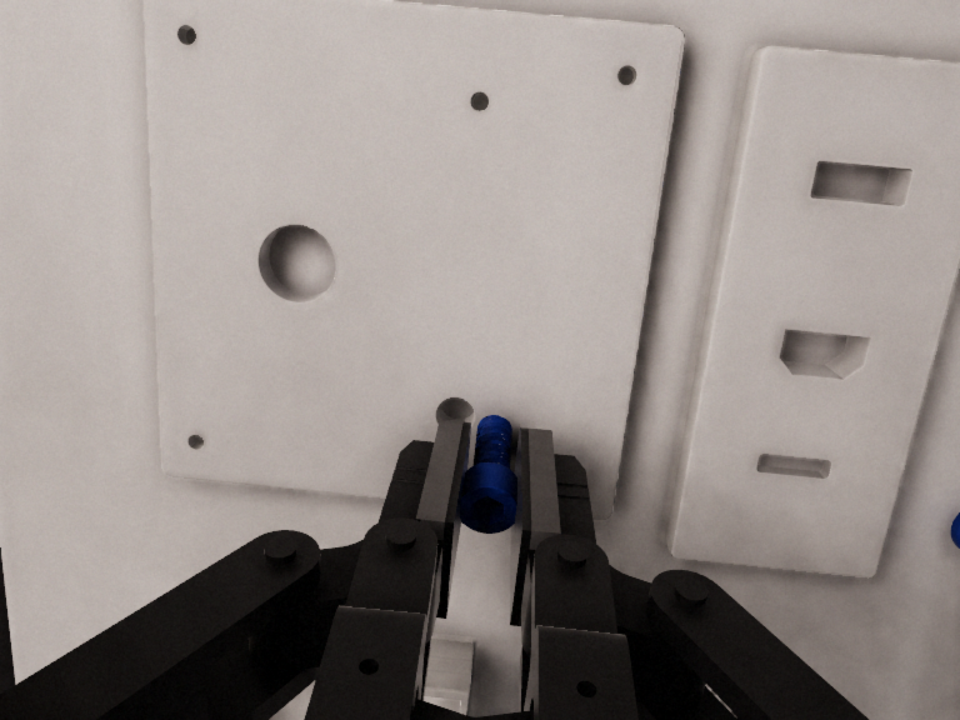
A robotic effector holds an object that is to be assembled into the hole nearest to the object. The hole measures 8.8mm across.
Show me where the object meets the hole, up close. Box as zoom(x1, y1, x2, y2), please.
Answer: zoom(410, 370, 590, 550)
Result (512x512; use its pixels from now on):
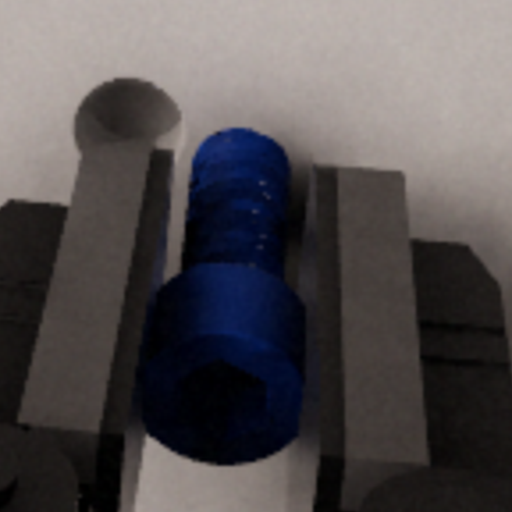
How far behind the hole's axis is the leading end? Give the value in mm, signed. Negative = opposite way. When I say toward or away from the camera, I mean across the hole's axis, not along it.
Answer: +0.8
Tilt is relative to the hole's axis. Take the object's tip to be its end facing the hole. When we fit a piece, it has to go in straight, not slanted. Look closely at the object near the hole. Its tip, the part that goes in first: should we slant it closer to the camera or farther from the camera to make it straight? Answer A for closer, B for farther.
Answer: B
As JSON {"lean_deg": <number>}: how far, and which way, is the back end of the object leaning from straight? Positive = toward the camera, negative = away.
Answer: {"lean_deg": -14}
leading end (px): (241, 164)
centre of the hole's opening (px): (129, 131)
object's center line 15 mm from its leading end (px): (231, 282)
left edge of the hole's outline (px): (75, 122)
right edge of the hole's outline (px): (183, 139)
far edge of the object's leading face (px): (234, 203)
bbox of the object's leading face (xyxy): [191, 123, 291, 204]
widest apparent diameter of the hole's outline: 109 px
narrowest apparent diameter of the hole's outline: 100 px
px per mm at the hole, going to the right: 12.2
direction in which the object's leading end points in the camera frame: [0.07, -0.52, 0.85]
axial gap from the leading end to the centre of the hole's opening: 1.5 mm
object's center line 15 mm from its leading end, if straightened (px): (235, 239)
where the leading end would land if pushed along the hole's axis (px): (242, 157)
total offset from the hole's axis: 9.5 mm
